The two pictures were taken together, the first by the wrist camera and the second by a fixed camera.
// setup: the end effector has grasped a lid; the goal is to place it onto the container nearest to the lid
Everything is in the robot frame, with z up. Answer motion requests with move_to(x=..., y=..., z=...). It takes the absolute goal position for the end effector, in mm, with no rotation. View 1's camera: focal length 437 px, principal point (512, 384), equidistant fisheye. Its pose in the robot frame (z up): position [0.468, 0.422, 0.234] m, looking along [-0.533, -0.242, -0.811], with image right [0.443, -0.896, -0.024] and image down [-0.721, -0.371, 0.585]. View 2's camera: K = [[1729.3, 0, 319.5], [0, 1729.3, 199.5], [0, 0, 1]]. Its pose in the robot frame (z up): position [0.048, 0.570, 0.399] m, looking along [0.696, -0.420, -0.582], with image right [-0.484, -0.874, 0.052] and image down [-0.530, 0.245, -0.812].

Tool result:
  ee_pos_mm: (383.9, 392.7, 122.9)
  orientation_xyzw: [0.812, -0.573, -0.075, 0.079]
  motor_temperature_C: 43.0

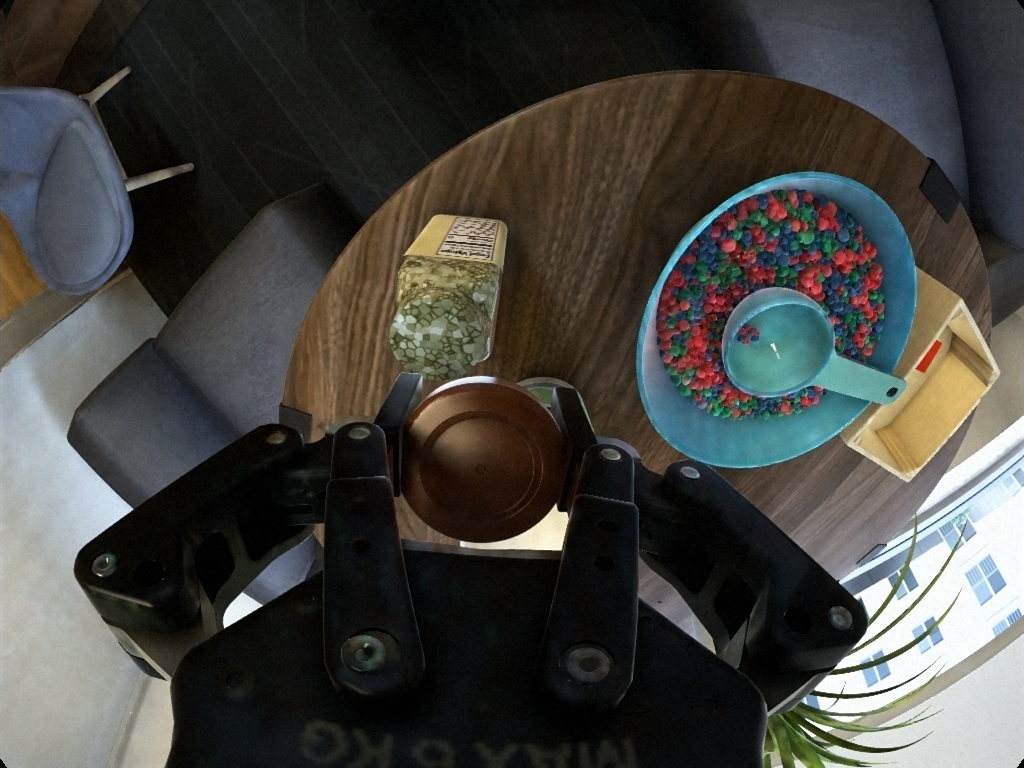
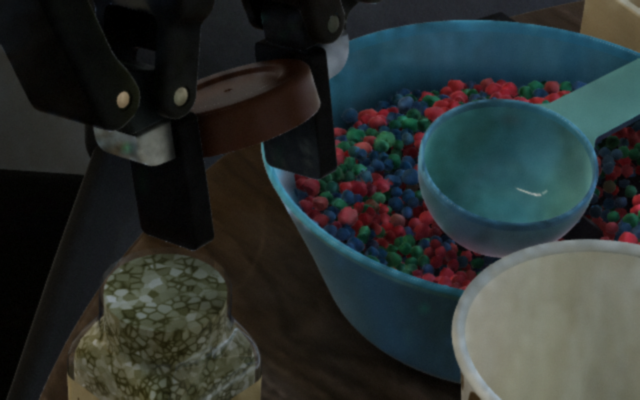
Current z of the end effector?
122.9 mm
